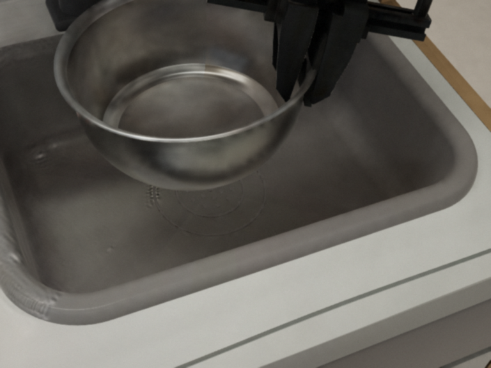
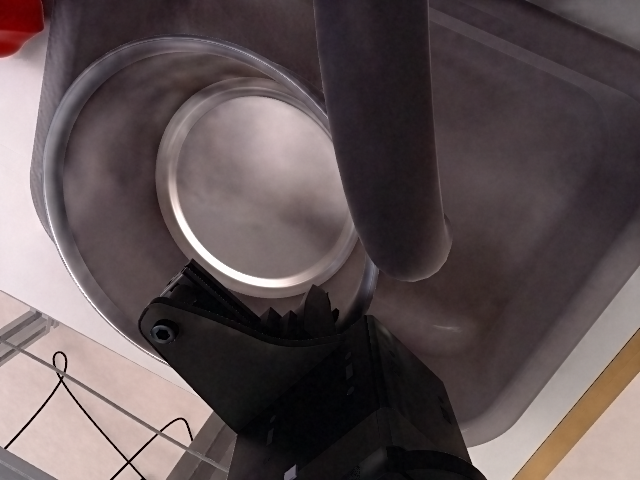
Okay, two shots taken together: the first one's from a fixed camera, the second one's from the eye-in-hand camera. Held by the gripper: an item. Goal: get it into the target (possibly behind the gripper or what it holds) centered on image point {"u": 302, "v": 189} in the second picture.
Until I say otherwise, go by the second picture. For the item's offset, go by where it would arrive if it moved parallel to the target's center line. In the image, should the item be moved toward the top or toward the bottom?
Top
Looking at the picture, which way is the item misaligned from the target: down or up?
Down
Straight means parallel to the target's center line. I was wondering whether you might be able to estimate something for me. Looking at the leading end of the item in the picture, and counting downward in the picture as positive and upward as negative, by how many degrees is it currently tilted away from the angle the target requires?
+3°
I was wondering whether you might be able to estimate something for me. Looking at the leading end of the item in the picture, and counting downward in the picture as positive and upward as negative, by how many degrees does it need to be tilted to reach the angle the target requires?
-3°
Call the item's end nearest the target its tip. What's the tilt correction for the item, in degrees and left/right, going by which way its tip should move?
2° left
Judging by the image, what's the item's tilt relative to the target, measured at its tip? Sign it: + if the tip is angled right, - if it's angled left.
2°
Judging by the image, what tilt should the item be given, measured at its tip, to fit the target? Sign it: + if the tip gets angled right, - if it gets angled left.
-2°
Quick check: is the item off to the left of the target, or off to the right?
It's off to the left.
